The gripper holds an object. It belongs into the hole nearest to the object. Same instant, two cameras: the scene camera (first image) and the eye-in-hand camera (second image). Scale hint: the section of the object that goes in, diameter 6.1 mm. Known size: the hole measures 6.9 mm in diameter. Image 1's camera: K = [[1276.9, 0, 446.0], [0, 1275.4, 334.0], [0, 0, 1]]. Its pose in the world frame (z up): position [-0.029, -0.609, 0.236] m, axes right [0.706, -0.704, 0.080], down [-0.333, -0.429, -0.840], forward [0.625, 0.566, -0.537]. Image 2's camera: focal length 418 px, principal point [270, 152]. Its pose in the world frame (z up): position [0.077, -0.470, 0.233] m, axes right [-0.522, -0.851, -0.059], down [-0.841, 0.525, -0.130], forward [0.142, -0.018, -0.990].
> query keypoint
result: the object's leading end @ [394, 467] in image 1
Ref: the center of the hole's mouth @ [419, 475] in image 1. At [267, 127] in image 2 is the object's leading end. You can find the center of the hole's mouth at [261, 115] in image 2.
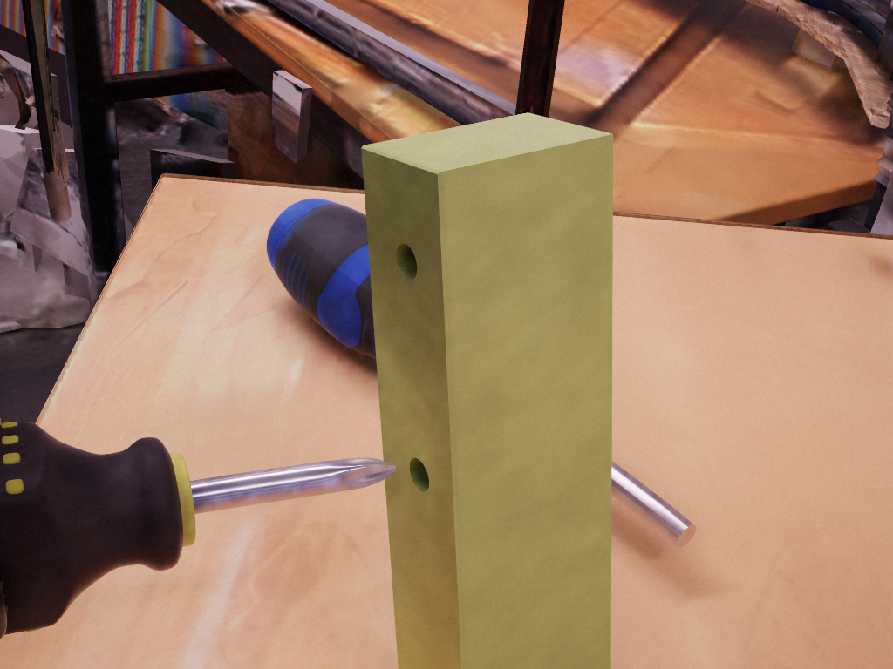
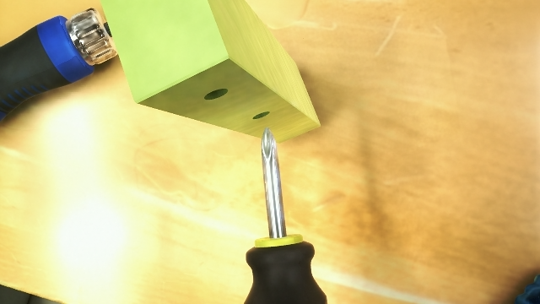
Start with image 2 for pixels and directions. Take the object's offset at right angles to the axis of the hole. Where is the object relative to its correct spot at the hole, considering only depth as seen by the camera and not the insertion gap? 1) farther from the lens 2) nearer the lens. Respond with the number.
2

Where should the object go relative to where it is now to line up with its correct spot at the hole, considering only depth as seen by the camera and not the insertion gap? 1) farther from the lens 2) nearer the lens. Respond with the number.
1
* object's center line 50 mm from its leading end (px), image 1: [123, 507]
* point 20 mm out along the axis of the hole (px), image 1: [329, 507]
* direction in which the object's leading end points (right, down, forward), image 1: [0.94, -0.11, 0.32]
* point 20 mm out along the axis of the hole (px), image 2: [280, 165]
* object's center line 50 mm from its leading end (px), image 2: [280, 269]
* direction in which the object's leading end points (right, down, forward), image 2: [-0.10, -0.99, 0.14]
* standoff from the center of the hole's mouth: 6.1 mm
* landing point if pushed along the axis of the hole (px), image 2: [261, 112]
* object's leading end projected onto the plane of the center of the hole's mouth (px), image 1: [421, 458]
